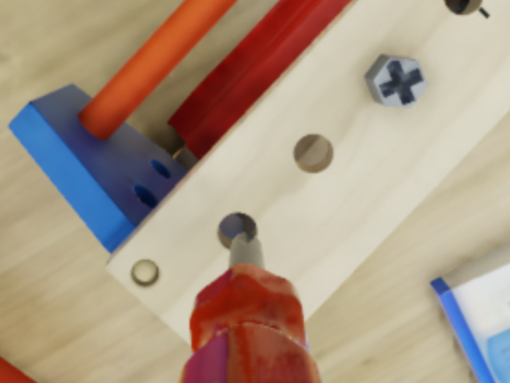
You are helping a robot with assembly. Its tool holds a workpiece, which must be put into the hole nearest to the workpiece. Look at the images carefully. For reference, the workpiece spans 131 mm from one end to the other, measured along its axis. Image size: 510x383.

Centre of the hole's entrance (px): (237, 232)
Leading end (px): (245, 238)
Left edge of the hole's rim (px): (217, 233)
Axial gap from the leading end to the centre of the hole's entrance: 17.6 mm
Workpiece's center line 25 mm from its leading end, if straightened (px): (249, 280)
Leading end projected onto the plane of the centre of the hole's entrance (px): (243, 215)
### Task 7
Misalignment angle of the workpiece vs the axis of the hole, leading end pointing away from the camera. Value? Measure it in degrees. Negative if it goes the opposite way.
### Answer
7
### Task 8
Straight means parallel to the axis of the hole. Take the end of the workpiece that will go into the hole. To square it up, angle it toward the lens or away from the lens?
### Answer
Toward the lens
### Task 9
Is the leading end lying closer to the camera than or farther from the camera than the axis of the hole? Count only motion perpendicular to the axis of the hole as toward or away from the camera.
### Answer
Closer
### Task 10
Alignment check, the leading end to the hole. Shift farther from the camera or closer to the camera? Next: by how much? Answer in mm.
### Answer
5.9 mm farther
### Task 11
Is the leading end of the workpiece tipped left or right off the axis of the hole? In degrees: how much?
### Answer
1° right
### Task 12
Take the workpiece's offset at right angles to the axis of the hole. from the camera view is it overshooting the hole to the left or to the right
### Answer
to the right
